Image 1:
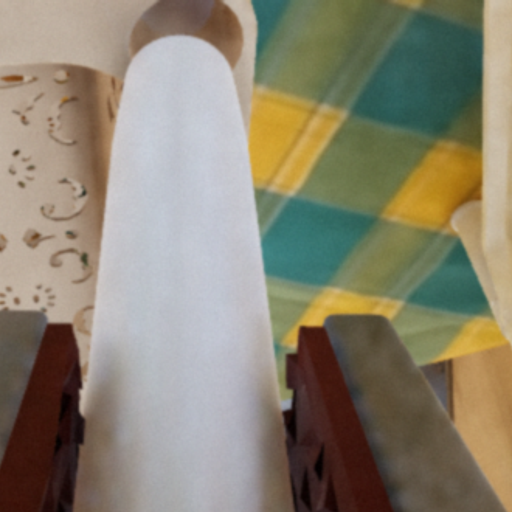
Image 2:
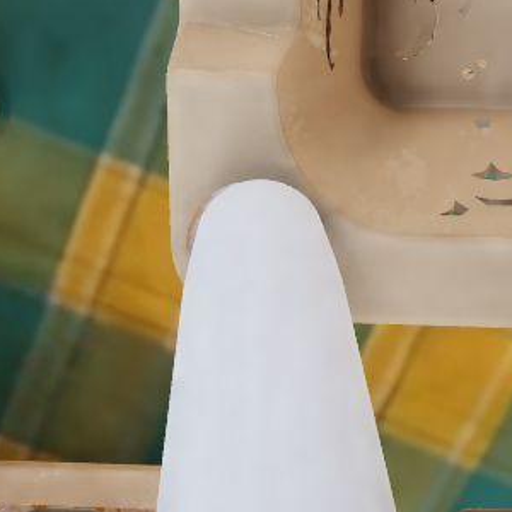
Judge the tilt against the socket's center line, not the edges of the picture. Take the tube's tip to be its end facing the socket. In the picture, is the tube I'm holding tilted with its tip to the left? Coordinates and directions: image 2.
Yes
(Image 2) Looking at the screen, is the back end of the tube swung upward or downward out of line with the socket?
downward
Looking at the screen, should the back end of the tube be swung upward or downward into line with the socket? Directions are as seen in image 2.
upward
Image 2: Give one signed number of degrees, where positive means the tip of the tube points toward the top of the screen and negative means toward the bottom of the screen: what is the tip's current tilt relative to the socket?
8
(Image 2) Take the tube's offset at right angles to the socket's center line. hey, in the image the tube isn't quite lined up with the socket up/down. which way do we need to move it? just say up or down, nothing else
down
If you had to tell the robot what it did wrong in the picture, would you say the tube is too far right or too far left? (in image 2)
I'd say it's too far right.
